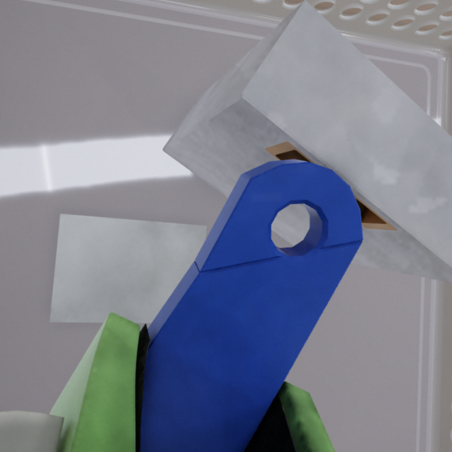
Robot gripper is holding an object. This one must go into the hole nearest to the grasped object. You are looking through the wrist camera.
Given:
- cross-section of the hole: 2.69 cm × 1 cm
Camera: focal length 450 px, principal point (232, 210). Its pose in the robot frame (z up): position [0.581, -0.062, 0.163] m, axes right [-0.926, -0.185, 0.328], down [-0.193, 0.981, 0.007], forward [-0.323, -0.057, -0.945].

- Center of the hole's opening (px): (330, 189)
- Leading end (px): (325, 169)
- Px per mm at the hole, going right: 4.6
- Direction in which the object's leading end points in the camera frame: [0.51, -0.86, -0.05]
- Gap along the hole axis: 3.4 mm
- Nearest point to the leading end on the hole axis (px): (322, 201)
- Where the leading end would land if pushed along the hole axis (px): (334, 153)

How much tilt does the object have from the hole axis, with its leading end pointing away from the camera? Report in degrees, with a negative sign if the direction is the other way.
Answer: -13

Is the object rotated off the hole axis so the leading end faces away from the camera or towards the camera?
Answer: Towards

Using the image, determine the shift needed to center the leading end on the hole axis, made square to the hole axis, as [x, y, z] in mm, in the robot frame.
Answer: [-9.3, 4.0, -15.1]

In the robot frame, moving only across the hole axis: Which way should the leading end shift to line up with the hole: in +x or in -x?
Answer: -x

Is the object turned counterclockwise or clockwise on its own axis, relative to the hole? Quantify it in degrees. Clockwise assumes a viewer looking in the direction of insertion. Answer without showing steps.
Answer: 1° counterclockwise

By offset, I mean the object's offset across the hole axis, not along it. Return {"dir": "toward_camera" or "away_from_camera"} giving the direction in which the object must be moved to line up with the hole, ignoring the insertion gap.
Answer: {"dir": "away_from_camera"}

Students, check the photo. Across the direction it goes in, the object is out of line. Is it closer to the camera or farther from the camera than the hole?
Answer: Closer

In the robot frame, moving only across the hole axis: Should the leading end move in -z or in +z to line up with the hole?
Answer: -z

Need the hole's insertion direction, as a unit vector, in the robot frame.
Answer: [-0.39, -0.92, 0.00]
